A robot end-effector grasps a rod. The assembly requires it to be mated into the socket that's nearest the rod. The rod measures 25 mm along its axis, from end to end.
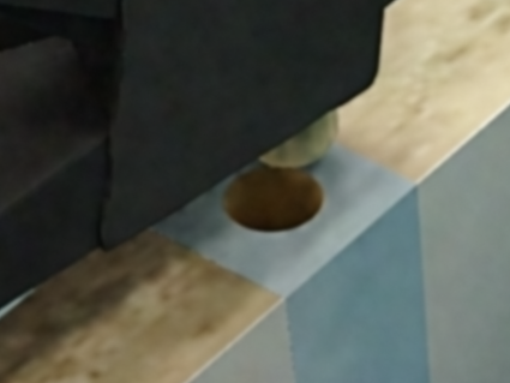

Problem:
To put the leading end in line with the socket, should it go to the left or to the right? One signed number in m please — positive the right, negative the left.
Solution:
-0.0019
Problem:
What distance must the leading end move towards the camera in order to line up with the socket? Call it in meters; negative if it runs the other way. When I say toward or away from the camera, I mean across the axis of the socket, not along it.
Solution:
0.0049
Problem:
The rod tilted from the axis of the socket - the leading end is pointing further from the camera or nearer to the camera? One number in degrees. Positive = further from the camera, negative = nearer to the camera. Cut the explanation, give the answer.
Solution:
-3
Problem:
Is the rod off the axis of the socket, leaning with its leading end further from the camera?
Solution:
No
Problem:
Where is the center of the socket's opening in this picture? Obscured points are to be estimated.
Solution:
[273, 199]
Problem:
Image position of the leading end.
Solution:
[292, 143]
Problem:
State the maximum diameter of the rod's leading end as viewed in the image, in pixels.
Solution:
98
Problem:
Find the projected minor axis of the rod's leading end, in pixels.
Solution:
57
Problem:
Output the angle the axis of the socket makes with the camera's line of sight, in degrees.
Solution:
50
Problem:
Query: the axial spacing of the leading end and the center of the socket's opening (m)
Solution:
0.0016
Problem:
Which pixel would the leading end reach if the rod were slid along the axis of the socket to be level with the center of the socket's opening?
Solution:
[293, 158]
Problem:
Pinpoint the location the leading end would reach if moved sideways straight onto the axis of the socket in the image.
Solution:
[272, 184]
